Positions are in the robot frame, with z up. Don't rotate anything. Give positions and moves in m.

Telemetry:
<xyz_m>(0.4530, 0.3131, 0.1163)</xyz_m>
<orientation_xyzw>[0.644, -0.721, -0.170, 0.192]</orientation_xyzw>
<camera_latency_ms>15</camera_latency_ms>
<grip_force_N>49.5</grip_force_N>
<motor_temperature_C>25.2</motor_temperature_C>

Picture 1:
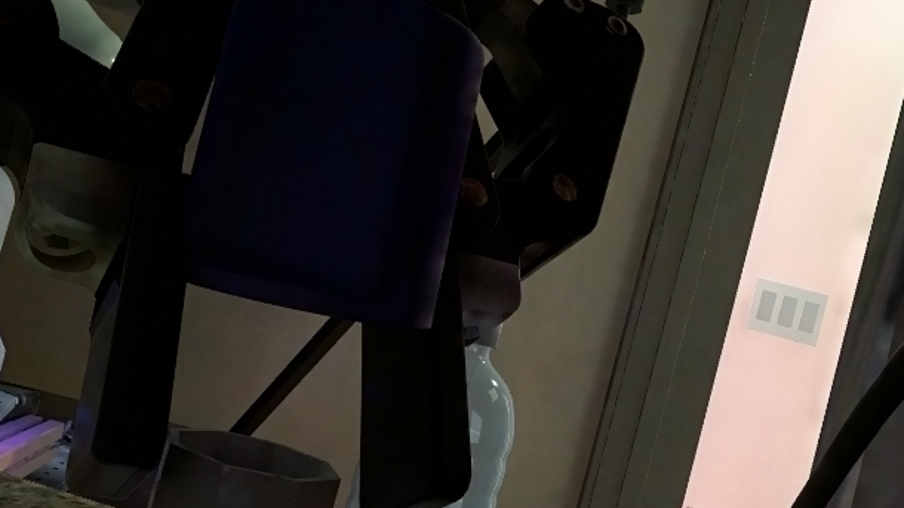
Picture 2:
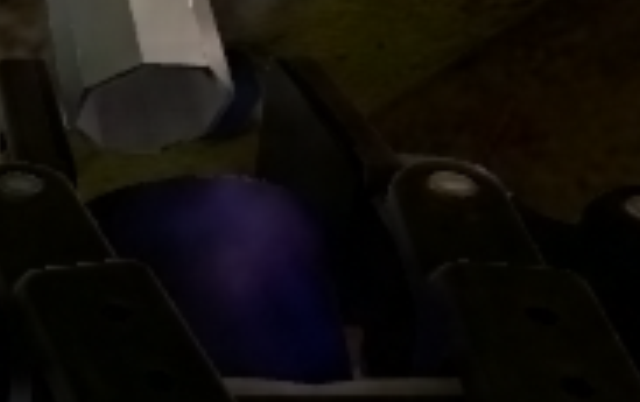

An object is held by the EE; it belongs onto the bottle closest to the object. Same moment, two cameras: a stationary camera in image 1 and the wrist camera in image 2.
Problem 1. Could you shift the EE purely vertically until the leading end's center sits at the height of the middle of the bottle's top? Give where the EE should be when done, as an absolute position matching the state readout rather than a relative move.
(0.4530, 0.3131, 0.0955)

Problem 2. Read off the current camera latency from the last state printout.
15 ms
